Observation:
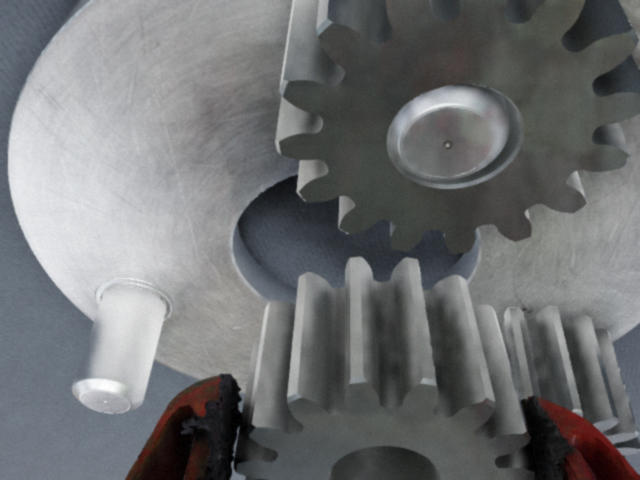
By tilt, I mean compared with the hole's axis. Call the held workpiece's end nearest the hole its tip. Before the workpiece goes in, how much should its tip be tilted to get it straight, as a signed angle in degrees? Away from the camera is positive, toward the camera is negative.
-13°

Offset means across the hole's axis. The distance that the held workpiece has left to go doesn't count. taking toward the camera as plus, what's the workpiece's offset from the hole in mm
+5.9 mm

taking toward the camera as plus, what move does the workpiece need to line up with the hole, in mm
-5.9 mm

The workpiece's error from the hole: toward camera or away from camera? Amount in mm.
Toward camera, 5.9 mm.

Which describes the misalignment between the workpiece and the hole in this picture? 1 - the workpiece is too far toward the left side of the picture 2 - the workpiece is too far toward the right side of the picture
2
